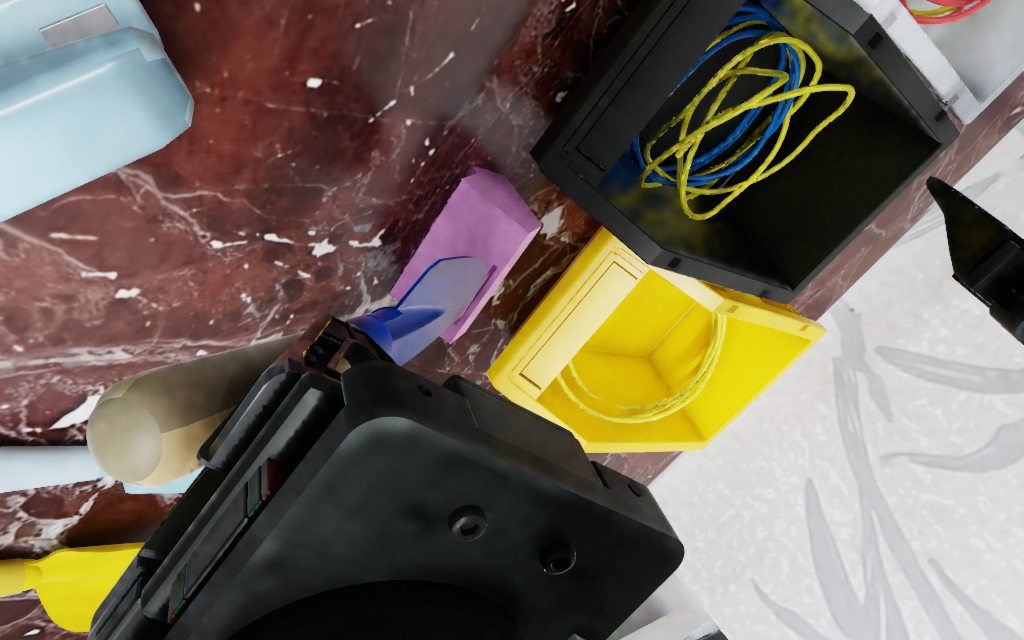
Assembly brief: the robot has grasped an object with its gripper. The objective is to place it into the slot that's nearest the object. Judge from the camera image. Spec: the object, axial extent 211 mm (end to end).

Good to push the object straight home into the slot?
Not yet. Tilt the object's back end 5° to the left and 11° toward the bottom of the picture, pivoting on its leading end. Move the object 1 mm to the left and 2 mm toward the top of the picture. Then push it straight in.
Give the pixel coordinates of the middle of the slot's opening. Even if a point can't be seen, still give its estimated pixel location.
(473, 295)
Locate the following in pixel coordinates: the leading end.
(466, 305)
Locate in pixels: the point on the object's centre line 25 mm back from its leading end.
(447, 311)
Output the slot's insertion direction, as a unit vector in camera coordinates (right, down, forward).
[0.34, -0.29, 0.90]
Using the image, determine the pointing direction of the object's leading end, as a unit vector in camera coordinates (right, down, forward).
[0.25, -0.11, 0.96]
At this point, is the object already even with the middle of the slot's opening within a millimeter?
no
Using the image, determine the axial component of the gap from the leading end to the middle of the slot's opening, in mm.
10 mm
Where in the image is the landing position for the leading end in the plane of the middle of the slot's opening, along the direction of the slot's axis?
(474, 299)
